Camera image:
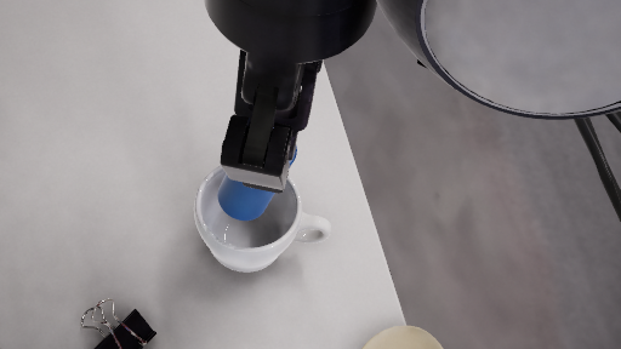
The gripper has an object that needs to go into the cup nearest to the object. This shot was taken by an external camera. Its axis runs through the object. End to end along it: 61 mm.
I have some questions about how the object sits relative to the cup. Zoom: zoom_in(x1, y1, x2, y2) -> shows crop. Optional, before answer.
zoom_in(140, 100, 340, 300)
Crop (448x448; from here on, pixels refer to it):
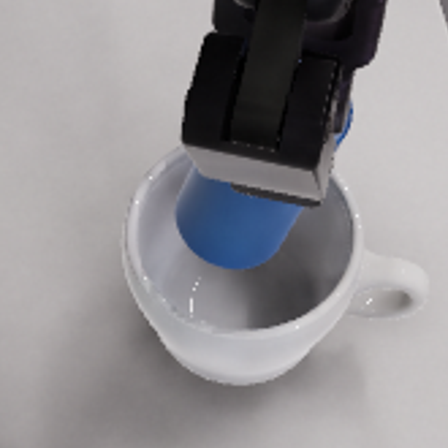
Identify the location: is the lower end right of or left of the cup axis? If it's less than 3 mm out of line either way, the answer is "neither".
left
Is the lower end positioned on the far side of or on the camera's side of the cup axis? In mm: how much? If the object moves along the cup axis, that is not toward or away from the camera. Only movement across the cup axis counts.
0.0 mm
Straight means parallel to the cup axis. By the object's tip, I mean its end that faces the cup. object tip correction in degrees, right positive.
12
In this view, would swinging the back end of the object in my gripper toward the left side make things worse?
No
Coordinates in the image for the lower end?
(229, 218)
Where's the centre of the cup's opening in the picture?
(244, 231)
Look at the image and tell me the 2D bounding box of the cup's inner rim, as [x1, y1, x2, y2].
[135, 138, 352, 329]
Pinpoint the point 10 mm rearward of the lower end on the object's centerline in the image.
(239, 201)
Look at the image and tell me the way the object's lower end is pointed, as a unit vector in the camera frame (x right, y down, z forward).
[-0.30, 0.47, 0.83]
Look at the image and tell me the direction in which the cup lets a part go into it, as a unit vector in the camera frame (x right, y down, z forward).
[-0.09, 0.51, 0.86]
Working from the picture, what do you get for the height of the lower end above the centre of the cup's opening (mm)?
5.9 mm
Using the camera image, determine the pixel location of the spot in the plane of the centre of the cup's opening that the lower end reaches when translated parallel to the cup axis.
(229, 230)
